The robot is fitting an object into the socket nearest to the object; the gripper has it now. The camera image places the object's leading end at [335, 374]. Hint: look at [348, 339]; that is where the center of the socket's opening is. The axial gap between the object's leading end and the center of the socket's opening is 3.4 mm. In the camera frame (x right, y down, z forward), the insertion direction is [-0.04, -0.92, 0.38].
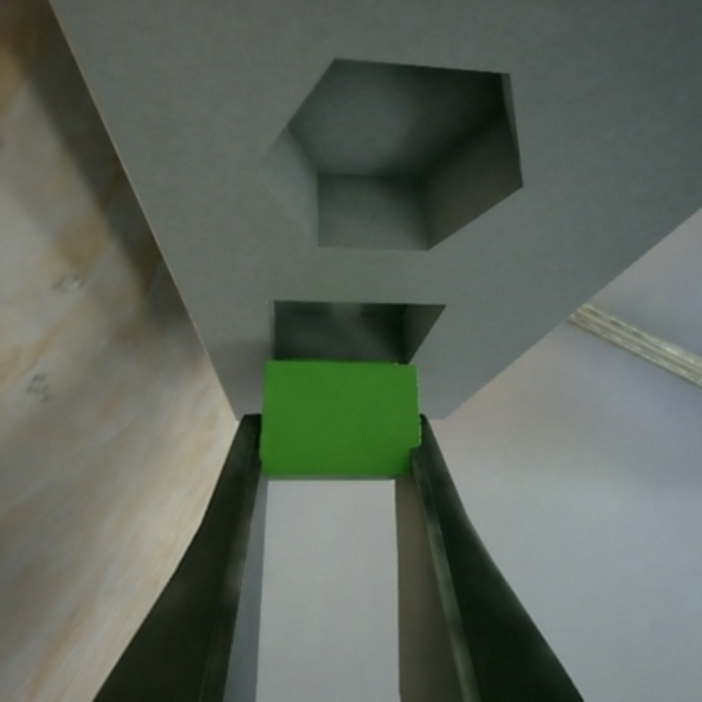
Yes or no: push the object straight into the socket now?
No. Swing the object's rear end 5 degrees towards the camera, pivoting on its leading end. Move the object 3 mm right and 13 mm towards the camera. Then guide it straight in.
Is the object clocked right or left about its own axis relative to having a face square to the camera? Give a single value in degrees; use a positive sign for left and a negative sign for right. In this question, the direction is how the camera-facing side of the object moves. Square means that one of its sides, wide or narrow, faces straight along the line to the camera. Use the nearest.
-5
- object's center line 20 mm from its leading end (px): [335, 460]
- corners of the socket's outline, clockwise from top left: [266, 300], [447, 304], [406, 367], [273, 366]
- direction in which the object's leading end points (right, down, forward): [0.00, -0.95, 0.30]
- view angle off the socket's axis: 66 degrees
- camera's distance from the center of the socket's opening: 10.0 cm
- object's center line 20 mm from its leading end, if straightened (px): [338, 459]
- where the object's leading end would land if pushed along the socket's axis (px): [335, 361]
